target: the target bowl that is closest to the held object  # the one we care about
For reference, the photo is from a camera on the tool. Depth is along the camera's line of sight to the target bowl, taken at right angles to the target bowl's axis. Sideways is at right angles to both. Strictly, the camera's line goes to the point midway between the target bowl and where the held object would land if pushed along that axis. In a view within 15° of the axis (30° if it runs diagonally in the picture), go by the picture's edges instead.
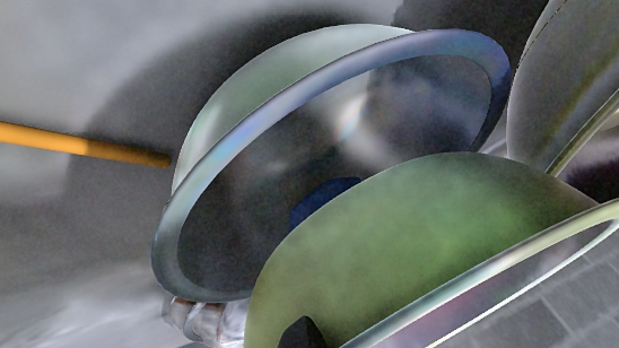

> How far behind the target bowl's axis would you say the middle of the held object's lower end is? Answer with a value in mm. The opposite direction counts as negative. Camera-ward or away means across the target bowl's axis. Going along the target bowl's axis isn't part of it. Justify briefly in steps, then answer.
Leading end at [366, 226], target bowl at [345, 196]
Gap along the axis ≈ 12.2 mm
Pushed straight in, it lands at [351, 204]
Its miss has a component of 10.4 px away from the viewer
Scale that way ≈ 0.85 px/mm
Offset = 10.4 / 0.85 = 12.2 mm
Final answer: 12.2
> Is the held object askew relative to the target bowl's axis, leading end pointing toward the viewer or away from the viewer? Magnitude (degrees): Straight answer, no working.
Toward, 1 degree
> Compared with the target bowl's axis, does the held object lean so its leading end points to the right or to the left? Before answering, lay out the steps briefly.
Leading end at [366, 226]
50 mm back along its center line: [433, 333]
If it were straight, that would be at [436, 331]
The difference has a component of 4.0 px to the left
At about 2.58 px/mm, that's 4.0 / 2.58 = 1.6 mm
Its rear end leans asin(1.6 / 50) = 2° that way, so its leading end points to the right
Final answer: Right
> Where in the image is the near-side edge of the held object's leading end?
[341, 189]
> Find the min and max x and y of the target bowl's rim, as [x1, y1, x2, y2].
[176, 54, 495, 293]
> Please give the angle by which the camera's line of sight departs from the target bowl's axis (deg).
68 degrees
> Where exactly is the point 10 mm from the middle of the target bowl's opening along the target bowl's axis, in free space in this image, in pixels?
[357, 214]
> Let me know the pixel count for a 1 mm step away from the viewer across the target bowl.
0.9
